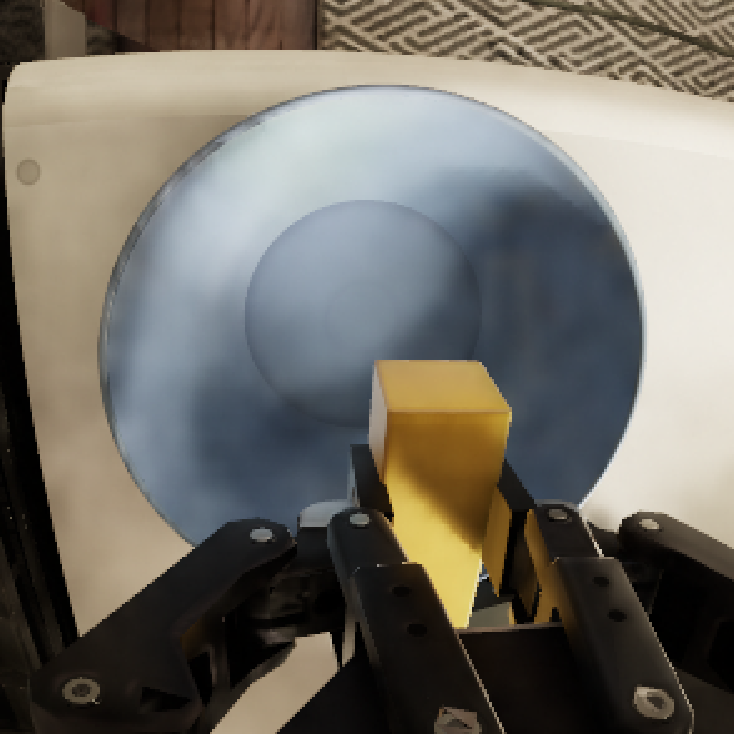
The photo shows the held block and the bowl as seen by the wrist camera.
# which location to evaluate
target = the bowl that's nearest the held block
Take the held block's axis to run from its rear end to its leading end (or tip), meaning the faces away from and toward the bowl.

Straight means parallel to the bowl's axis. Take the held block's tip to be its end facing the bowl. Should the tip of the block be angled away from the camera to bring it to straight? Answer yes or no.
yes

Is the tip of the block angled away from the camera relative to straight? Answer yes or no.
no

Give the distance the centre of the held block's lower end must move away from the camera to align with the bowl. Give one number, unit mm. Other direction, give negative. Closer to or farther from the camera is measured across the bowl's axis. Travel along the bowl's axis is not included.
-22.5

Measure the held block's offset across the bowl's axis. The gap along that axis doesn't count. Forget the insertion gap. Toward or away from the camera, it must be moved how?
Toward the camera

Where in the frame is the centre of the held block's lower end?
(413, 496)

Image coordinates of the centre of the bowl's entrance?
(386, 386)

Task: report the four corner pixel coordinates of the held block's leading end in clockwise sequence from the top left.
(373, 357), (481, 359), (441, 602), (354, 605)

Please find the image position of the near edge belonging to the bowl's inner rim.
(296, 108)

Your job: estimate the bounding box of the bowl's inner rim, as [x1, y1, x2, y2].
[107, 93, 640, 600]

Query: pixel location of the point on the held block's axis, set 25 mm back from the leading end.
(428, 555)

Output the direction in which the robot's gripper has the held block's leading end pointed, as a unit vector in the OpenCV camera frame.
[-0.02, -0.42, 0.91]

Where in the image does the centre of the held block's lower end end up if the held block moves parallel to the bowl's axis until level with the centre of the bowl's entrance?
(400, 452)
